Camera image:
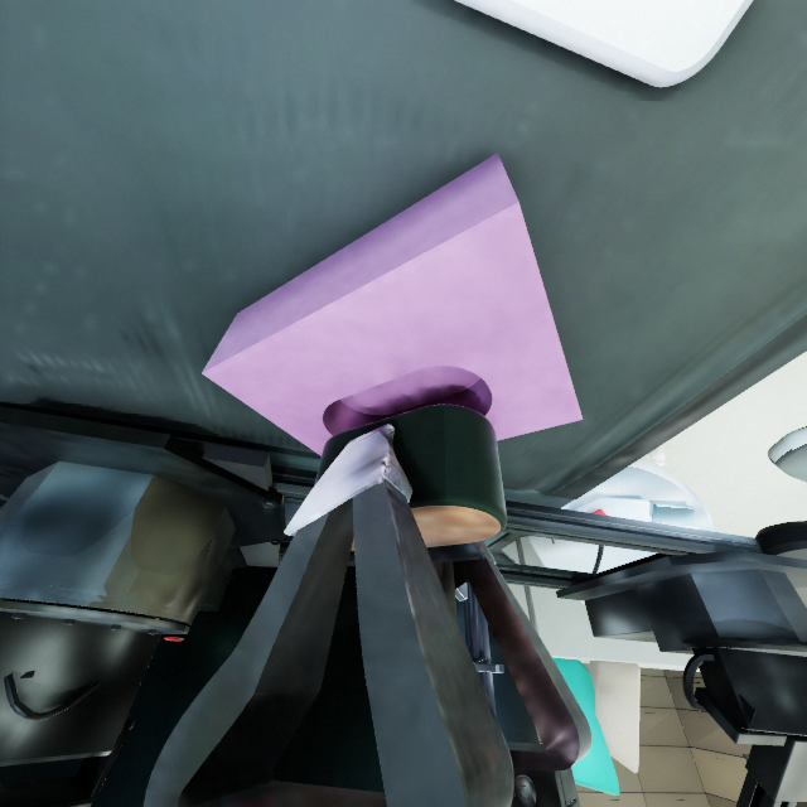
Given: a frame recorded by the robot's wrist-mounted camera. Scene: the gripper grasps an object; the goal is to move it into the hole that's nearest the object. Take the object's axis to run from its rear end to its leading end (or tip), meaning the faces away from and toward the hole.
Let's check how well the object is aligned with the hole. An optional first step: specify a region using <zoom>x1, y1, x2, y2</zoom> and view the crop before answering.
<zoom>210, 240, 540, 570</zoom>
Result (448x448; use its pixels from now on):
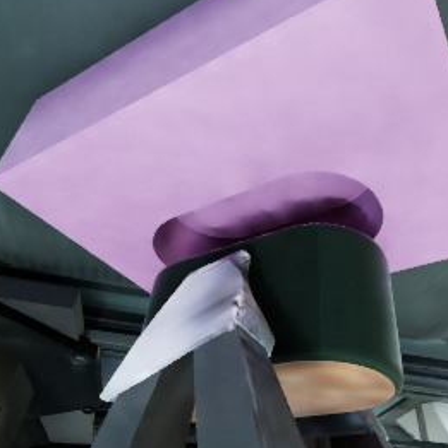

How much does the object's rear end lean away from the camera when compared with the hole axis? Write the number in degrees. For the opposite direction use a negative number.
0

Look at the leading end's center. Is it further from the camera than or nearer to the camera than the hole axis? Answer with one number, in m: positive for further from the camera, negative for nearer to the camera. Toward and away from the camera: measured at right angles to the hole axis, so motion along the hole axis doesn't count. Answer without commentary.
0.0044

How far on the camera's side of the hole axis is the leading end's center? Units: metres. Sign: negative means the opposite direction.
-0.0044

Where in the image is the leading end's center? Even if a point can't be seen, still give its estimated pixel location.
(264, 277)

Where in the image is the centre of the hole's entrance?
(261, 237)

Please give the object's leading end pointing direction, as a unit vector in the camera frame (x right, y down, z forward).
[0.06, -0.78, 0.63]

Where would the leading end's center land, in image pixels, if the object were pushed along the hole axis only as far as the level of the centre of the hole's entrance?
(266, 246)

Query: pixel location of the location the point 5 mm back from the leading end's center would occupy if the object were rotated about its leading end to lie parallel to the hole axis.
(263, 292)
